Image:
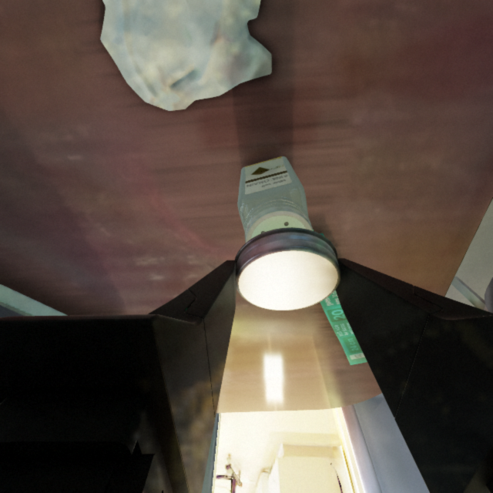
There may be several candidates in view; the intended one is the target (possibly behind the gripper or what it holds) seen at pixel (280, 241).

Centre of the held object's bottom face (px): [284, 265]
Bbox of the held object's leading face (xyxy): [234, 226, 337, 293]
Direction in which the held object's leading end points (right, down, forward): [0.02, -0.71, 0.70]
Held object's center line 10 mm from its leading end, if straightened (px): [287, 280]
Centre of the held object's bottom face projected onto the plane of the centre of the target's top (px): [277, 230]

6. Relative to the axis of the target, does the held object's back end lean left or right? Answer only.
Left

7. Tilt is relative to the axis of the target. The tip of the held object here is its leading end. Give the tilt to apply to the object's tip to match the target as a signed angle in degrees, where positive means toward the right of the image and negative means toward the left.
-3°

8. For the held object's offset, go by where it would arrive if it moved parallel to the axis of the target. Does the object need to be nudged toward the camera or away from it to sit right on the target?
Away from it

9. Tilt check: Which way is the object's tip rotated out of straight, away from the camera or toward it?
The tip is rotated 12° toward the camera.

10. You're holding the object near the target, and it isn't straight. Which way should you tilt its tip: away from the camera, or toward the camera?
away
